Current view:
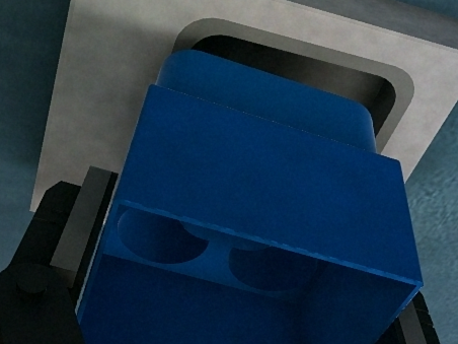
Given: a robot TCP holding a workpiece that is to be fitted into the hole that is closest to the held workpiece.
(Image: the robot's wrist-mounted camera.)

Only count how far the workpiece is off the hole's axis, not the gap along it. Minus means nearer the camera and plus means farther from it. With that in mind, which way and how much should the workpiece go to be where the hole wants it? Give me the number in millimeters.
+0.8 mm
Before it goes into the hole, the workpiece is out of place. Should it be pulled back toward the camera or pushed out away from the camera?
Pushed out
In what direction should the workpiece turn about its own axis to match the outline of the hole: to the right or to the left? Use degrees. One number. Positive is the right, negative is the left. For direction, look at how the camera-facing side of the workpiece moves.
-1
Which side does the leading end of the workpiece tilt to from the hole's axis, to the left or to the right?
right
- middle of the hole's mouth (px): x=268, y=140
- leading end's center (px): x=242, y=154
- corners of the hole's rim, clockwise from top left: x=196, y=27, x=406, y=83, x=324, y=227, x=142, y=191
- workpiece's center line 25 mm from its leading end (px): x=236, y=220
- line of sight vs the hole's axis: 40°
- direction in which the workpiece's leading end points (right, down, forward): [0.04, -0.60, 0.80]
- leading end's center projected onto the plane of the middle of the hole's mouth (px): x=241, y=140
